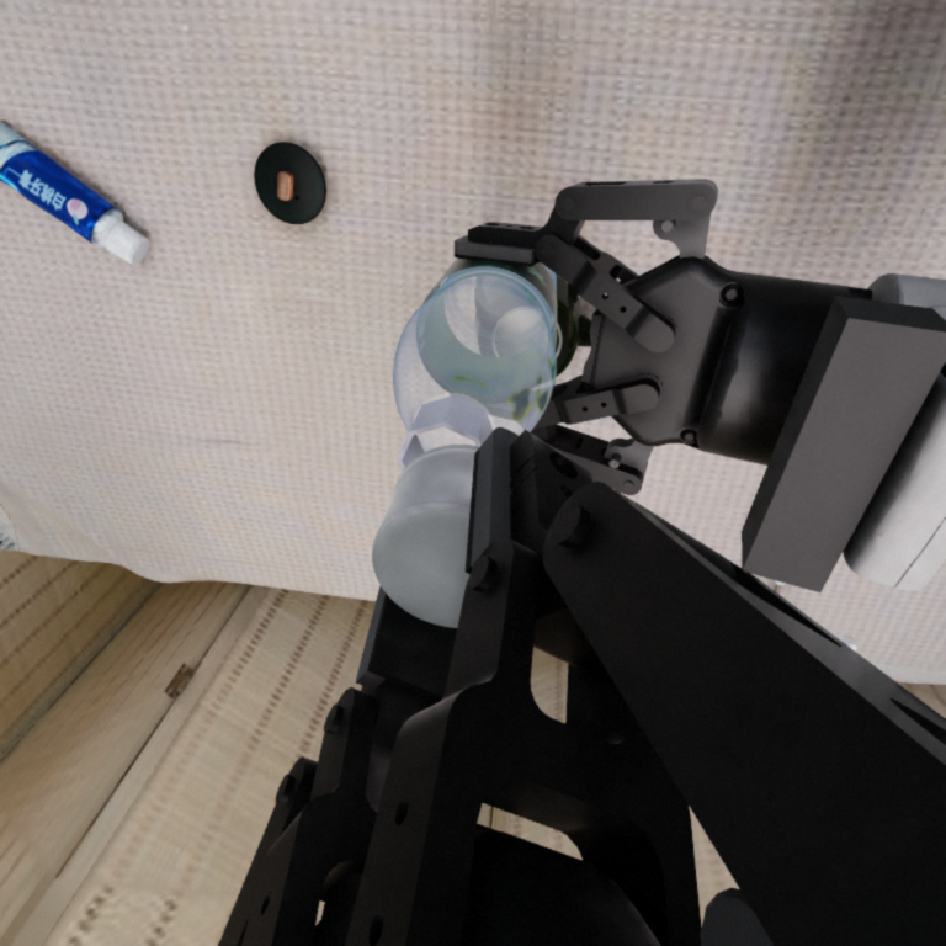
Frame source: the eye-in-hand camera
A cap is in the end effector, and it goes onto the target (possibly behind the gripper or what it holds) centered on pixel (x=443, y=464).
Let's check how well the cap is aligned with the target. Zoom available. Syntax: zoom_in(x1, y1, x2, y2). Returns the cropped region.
zoom_in(350, 260, 670, 580)
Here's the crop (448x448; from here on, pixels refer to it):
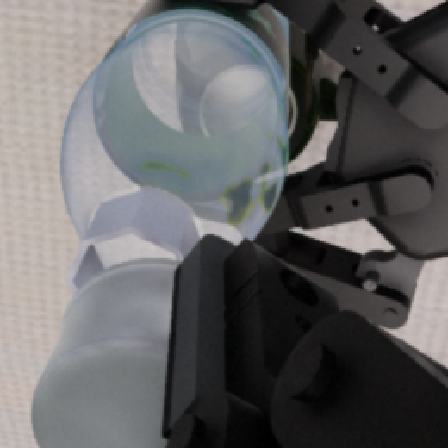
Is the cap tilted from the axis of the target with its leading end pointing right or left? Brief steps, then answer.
Leading end at (164, 348)
20 mm back along its center line: (141, 431)
If it were straight, that would be at (145, 432)
The difference has a component of 4.7 px left
At about 7.08 px/mm, that's 4.7 / 7.08 = 0.7 mm
Its back end leans asin(0.7 / 20) = 2° that way, so its leading end points right
=> right
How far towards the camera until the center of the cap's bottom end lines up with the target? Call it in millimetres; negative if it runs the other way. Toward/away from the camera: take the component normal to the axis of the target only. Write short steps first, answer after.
Leading end at (164, 348), target at (130, 286)
Gap along the axis ≈ 31.5 mm
Pushed straight on, it lands at (185, 254)
Its miss has a component of 46.3 px closer to the camera
Scale that way ≈ 4.25 px/mm
Offset = 46.3 / 4.25 = 10.9 mm
=> -10.9
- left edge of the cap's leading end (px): (63, 318)
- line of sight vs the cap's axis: 37 degrees
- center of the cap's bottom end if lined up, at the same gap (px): (99, 383)
